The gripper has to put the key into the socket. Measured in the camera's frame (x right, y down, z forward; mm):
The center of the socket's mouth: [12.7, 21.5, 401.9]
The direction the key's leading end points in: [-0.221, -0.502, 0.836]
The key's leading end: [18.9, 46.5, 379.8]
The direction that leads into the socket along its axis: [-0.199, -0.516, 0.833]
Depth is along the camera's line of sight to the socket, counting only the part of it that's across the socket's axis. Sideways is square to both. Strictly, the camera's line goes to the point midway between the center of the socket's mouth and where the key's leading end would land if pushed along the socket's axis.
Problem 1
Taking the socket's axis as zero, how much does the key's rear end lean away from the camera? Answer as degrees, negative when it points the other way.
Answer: 0

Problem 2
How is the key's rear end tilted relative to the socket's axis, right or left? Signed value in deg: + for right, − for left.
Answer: 1

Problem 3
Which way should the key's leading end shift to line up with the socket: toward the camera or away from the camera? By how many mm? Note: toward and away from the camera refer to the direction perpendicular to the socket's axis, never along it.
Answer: Toward, 9.0 mm

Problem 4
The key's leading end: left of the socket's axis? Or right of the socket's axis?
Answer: Left
